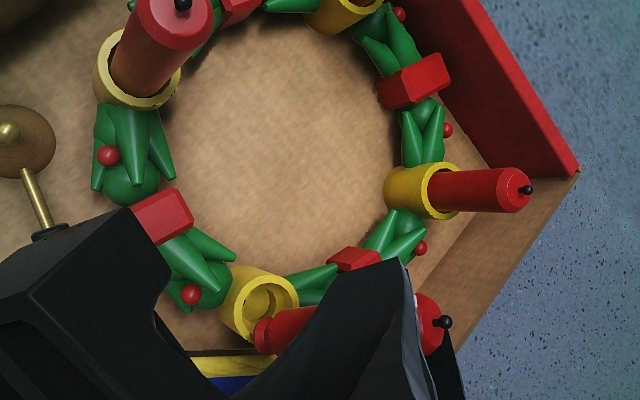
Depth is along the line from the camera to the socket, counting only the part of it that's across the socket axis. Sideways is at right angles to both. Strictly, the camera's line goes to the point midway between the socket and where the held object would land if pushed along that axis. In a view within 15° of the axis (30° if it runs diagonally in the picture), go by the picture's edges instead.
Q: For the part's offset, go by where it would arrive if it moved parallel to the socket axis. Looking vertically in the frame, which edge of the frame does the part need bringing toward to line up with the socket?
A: The top edge
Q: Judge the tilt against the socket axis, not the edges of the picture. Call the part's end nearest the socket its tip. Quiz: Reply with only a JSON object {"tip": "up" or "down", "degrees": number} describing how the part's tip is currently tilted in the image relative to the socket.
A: {"tip": "down", "degrees": 25}
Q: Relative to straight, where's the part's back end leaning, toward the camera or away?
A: It's leaning away from the camera.
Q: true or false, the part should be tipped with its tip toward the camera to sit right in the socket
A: false
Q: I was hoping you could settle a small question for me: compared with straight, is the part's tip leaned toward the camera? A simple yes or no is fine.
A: Yes
